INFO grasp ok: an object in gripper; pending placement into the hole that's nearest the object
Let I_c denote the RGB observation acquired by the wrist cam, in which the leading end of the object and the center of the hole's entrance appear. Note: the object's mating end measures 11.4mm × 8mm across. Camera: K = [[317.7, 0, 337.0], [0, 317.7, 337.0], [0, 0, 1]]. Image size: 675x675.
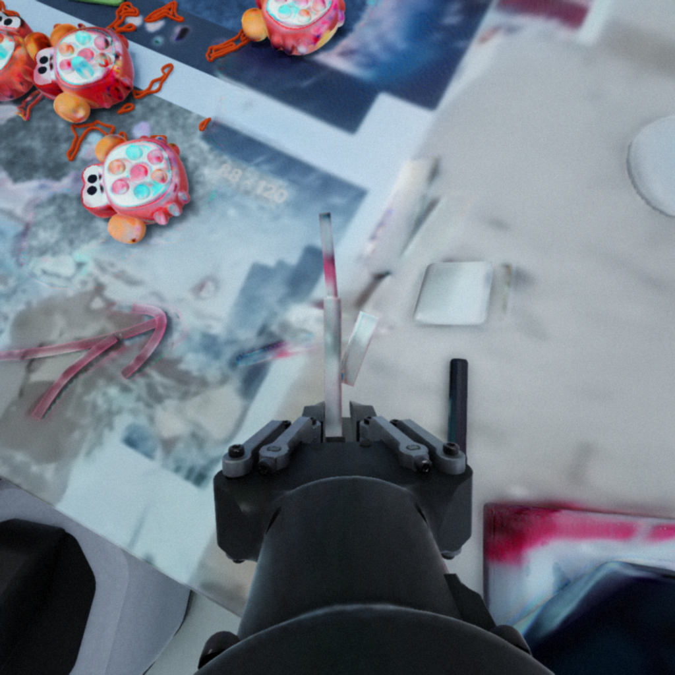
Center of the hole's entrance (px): (335, 440)
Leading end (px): (333, 434)
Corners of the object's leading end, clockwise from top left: (325, 431), (340, 430), (341, 436), (325, 437)
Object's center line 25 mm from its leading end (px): (332, 399)
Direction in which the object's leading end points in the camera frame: [0.02, 0.98, 0.18]
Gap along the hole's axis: 5.5 mm
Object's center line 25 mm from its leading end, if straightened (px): (334, 400)
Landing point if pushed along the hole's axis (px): (333, 441)

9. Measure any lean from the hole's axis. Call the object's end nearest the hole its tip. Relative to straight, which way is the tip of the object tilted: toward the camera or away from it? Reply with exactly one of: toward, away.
toward

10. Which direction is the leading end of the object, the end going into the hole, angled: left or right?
right

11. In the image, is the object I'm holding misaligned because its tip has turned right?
Yes
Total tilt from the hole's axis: 6 degrees
